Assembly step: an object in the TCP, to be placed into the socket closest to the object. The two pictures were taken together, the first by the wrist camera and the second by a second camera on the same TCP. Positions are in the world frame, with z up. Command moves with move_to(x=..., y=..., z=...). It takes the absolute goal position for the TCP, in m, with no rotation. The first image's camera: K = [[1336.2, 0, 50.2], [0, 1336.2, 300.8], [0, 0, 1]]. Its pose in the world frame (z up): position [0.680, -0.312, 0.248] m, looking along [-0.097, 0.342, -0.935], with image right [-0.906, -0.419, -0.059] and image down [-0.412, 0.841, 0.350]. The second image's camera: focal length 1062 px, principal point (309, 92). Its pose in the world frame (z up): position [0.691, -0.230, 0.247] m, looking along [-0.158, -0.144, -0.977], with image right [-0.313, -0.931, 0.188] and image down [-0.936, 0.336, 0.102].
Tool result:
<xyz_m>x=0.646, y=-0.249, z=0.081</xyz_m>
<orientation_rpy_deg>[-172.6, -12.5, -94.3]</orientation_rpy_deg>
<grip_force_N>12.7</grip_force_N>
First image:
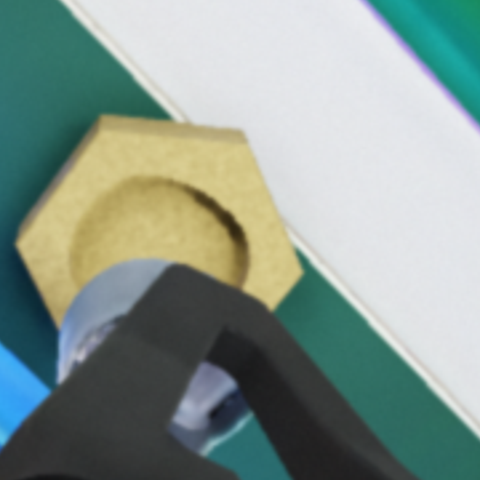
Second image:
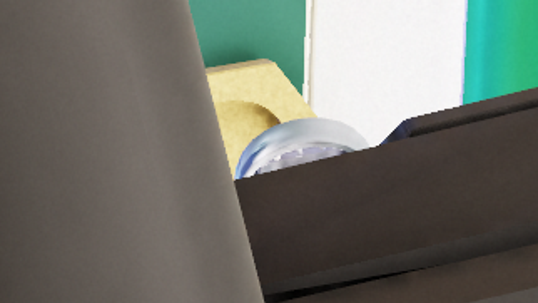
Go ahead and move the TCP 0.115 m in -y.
move_to(x=0.646, y=-0.364, z=0.081)

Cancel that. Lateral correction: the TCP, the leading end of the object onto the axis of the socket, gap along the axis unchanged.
move_to(x=0.641, y=-0.241, z=0.081)
